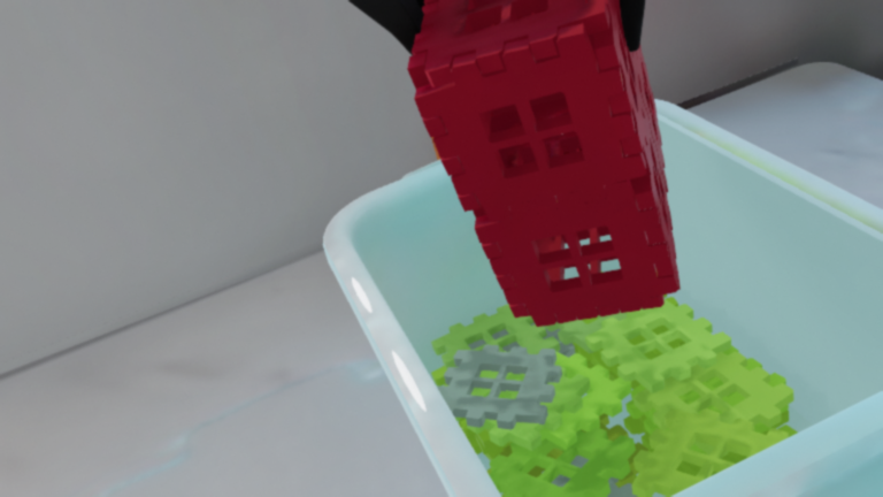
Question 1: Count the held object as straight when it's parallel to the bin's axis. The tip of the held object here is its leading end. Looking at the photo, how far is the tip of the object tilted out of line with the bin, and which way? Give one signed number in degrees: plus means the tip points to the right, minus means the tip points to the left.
6°
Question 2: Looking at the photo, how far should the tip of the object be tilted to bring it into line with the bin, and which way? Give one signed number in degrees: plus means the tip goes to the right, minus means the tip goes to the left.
-6°
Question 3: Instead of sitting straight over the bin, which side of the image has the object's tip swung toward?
Right
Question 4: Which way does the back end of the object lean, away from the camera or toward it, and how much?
Toward the camera, 9 degrees.
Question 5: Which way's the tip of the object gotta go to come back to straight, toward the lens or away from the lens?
Toward
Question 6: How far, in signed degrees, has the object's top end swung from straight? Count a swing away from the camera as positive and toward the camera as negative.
-9°
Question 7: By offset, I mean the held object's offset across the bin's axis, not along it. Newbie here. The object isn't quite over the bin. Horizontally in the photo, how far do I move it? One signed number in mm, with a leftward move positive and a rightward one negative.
+1 mm
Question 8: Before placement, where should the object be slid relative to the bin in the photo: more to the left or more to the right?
It should be slid more to the left.
